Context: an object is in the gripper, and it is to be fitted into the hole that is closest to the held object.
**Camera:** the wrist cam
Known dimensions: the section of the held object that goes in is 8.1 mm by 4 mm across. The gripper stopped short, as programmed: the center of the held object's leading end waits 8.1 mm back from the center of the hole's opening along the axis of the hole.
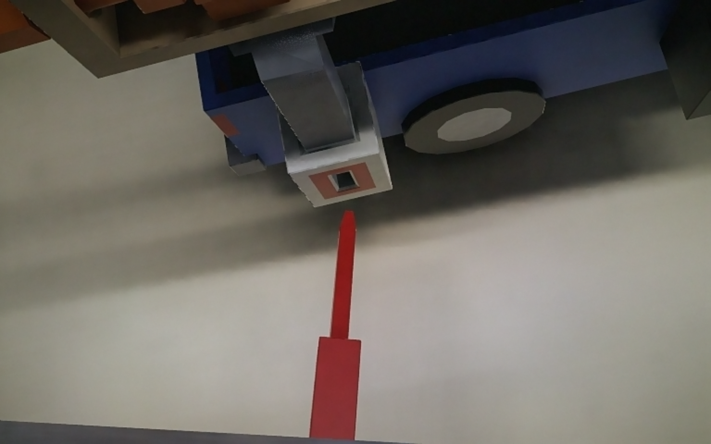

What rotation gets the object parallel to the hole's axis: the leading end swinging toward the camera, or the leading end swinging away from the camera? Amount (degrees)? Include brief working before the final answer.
If it were straight, the object would be seen about 75° from end-on
It's seen about 61° from end-on
Its back end leans 75 - 61 = 14° toward the camera, so its leading end points away from the camera
Answer: toward, 14°
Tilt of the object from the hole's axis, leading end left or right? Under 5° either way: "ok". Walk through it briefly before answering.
Leading end at [348, 216]
50 mm back along its center line: [331, 414]
If it were straight, that would be at [387, 417]
The difference has a component of 52.8 px left
At about 4.41 px/mm, that's 52.8 / 4.41 = 12.0 mm
Its back end leans asin(12.0 / 50) = 14° that way, so its leading end points right
Answer: right
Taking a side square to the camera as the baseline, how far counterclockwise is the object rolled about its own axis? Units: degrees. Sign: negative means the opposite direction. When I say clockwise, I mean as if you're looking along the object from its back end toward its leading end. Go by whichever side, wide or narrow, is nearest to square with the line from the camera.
-2
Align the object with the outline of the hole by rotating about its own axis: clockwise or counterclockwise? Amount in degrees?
counterclockwise, 14°
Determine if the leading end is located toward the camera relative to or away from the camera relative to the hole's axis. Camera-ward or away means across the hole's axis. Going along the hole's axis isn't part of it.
away
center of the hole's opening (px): [343, 181]
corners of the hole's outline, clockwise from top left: [329, 175], [349, 171], [357, 186], [338, 190]
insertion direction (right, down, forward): [-0.19, -0.95, 0.26]
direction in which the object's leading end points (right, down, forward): [0.07, -0.88, 0.48]
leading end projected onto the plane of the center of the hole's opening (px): [342, 186]
